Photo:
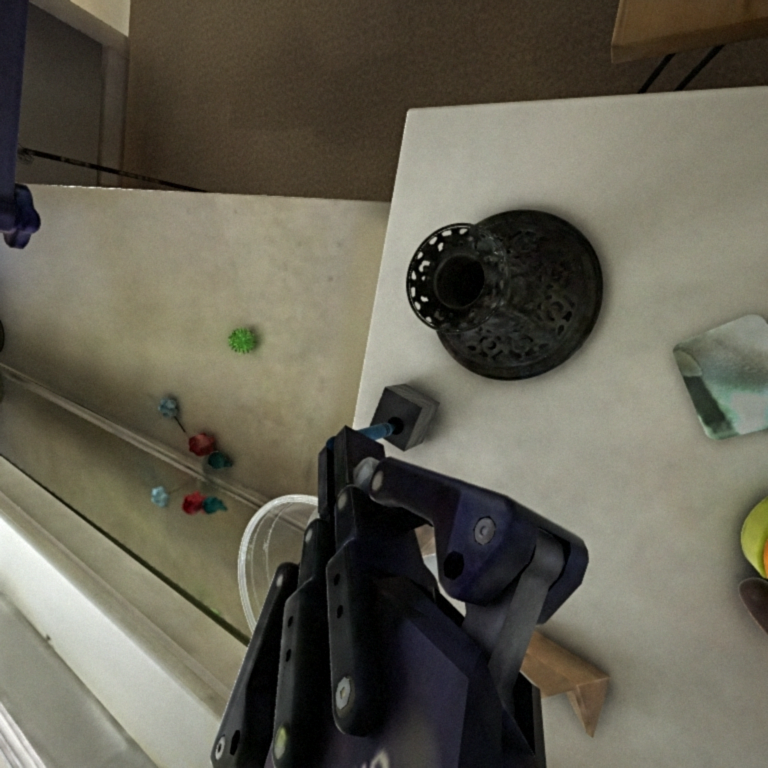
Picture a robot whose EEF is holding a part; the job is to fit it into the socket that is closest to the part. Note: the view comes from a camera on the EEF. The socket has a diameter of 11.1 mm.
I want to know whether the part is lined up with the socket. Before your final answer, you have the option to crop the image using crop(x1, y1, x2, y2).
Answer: crop(320, 380, 420, 480)
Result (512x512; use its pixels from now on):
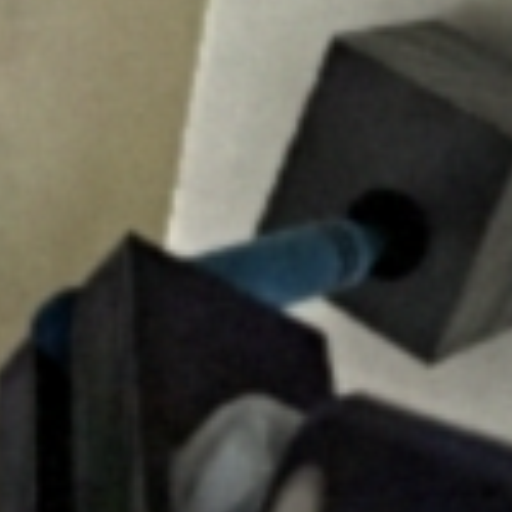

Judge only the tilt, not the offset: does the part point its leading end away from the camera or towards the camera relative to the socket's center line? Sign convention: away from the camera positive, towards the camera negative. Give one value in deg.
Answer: 11

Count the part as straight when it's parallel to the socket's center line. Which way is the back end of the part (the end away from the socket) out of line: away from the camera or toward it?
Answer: Toward it

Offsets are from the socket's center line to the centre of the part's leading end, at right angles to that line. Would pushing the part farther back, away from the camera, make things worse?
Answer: Yes

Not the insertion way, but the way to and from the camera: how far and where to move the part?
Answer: 1.8 mm closer to the camera

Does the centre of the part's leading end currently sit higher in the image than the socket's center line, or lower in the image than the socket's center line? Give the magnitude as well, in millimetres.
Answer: lower, 0.4 mm

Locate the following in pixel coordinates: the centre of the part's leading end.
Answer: [372, 242]

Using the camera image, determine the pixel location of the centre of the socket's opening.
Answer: [385, 234]

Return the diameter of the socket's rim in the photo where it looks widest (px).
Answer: 95 px

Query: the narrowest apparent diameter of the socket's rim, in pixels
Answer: 82 px

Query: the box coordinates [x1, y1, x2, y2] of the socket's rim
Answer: [344, 187, 427, 280]

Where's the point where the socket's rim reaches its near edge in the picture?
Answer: [425, 220]

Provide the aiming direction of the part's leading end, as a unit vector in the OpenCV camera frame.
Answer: [0.33, 0.00, 0.94]

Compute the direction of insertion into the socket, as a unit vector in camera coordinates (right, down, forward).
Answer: [0.50, -0.07, 0.86]

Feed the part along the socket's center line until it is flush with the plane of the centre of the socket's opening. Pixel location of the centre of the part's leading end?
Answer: [374, 241]

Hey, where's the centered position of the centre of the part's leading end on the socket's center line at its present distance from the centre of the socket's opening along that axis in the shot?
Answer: [383, 234]
